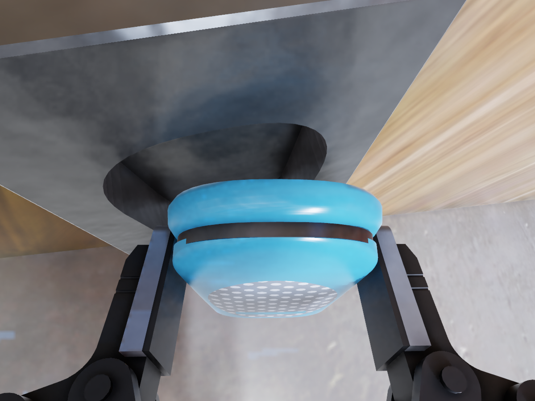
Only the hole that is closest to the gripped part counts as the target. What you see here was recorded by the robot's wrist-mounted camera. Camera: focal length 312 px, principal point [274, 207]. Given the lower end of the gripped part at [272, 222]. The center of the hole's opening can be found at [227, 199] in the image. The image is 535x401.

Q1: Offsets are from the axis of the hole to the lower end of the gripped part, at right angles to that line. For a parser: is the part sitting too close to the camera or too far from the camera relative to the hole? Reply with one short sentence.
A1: It is too far from the camera.

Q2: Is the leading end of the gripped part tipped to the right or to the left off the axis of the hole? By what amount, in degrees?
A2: 14° right
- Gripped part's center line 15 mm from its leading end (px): [273, 269]
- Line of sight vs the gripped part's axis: 74°
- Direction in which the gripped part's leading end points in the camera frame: [-0.01, -0.95, 0.32]
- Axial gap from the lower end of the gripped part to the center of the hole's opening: 9.9 mm
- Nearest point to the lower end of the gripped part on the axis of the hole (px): [234, 228]
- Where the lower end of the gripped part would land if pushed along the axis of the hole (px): [265, 195]
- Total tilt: 14°
